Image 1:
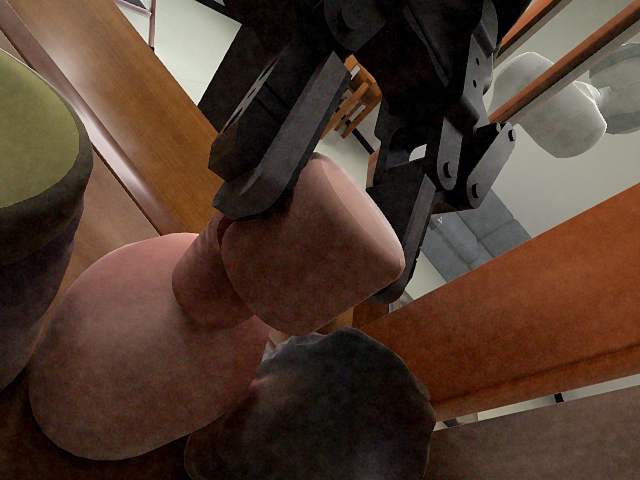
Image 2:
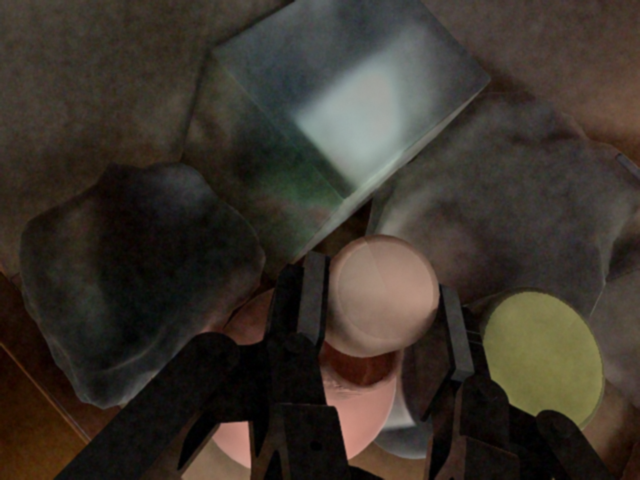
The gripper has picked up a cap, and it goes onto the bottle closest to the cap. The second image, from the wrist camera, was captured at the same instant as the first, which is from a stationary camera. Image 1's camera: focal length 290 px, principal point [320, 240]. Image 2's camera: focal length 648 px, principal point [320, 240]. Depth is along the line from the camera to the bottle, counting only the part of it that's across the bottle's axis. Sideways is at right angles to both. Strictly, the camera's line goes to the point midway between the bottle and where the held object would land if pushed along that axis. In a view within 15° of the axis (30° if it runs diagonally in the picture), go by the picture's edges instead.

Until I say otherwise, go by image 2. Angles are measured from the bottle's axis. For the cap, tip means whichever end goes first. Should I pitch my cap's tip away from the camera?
No.

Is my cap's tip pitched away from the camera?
Yes.

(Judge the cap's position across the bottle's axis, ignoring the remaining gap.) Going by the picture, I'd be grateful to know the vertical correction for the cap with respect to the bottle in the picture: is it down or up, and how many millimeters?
Down, 11.1 mm
